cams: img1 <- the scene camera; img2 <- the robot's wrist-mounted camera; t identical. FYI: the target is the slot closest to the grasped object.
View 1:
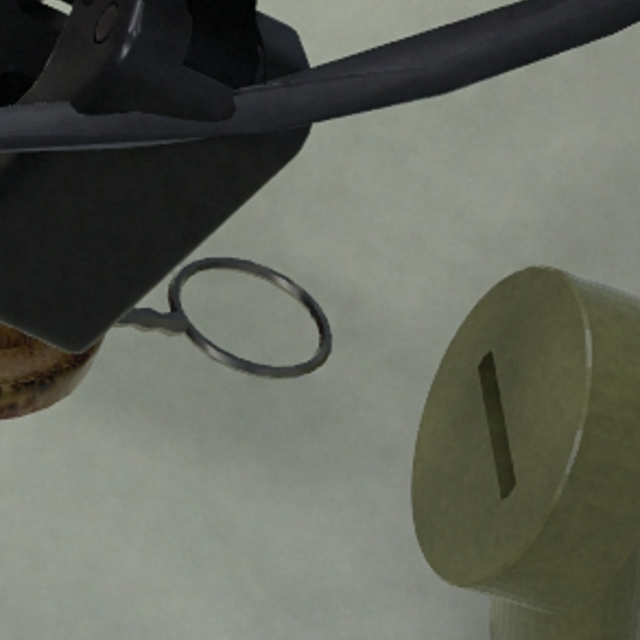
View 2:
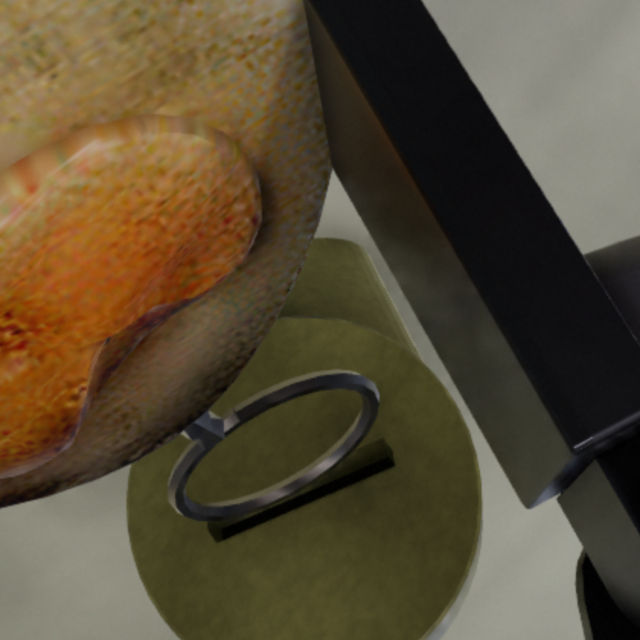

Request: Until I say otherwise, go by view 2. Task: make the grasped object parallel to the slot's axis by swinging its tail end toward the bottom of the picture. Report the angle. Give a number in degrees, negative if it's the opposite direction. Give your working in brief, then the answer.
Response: Leading end at (298, 485)
50 mm back along its center line: (193, 301)
If it were straight, that would be at (227, 370)
The difference has a component of 72.7 px toward the top of the picture
At about 11.23 px/mm, that's 72.7 / 11.23 = 6.5 mm
Its tail end leans asin(6.5 / 50) = 7° that way, so its leading end points toward the bottom of the picture
=> +7
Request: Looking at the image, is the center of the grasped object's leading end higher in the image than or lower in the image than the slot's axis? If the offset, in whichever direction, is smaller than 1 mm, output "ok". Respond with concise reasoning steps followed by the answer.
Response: Leading end at (298, 485), slot at (300, 490)
Gap along the axis ≈ 32.9 mm
Pushed straight in, it lands at (326, 533)
Its miss has a component of 43.7 px toward the bottom of the picture
Scale that way ≈ 7.52 px/mm
Offset = 43.7 / 7.52 = 5.8 mm
=> Lower
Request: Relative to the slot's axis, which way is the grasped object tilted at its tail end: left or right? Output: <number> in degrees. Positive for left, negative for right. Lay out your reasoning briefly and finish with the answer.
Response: Leading end at (298, 485)
50 mm back along its center line: (193, 301)
If it were straight, that would be at (227, 370)
The difference has a component of 36.7 px left
At about 11.22 px/mm, that's 36.7 / 11.22 = 3.3 mm
Its tail end leans asin(3.3 / 50) = 4° that way, so its leading end points right
=> +4
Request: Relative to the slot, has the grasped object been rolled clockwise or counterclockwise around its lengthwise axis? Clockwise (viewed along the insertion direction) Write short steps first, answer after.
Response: Across its leading end, its midline runs from (254, 510) to (340, 461)
Matched to the slot, that would run from (252, 505) to (343, 466)
So it's rolled about 6° counterclockwise
=> Counterclockwise
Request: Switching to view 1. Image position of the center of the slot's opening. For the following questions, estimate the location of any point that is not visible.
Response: (496, 424)
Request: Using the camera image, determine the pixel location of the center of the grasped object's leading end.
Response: (330, 332)
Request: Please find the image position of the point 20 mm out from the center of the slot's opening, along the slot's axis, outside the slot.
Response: (383, 389)
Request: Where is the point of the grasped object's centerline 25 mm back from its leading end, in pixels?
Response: (173, 303)
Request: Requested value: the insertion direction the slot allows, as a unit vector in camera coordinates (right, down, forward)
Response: [0.88, 0.29, 0.38]
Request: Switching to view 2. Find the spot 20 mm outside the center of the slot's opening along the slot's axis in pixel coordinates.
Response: (282, 459)
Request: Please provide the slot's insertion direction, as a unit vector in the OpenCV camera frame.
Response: [0.14, 0.50, 0.85]
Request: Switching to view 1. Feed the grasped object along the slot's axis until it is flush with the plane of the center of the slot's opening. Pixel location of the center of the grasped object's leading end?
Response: (518, 391)
